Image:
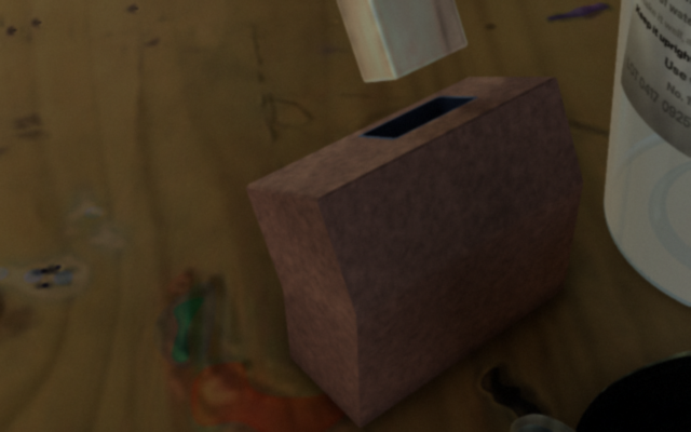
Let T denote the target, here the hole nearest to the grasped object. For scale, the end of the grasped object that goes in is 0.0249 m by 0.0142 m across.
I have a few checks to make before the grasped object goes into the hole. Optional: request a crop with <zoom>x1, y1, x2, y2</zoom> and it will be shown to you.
<zoom>300, 0, 560, 260</zoom>
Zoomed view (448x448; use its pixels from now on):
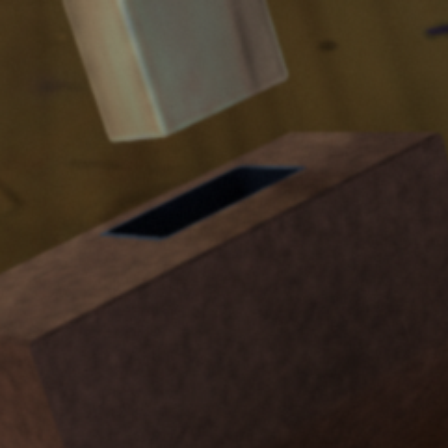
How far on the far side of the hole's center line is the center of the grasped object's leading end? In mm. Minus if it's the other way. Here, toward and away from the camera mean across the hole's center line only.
-3.6
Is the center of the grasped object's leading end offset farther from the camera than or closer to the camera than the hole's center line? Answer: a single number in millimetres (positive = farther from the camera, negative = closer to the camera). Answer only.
-3.6
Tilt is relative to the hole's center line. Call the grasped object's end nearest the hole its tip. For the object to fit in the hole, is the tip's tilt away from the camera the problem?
No
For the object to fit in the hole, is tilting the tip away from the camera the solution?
Yes
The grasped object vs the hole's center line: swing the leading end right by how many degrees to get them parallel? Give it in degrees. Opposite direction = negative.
-1
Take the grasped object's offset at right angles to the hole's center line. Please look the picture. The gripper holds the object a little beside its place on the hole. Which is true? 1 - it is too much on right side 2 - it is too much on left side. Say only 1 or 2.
1
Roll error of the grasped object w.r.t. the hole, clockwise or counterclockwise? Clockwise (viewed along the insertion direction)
Counterclockwise
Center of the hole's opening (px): (202, 201)
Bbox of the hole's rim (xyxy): [105, 167, 300, 237]
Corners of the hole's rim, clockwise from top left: (105, 232), (237, 167), (300, 169), (164, 237)
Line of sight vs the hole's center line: 76°
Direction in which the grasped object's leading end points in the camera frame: [0.32, 0.91, 0.27]
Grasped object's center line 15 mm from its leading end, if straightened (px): (170, 12)
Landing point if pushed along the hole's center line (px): (226, 199)
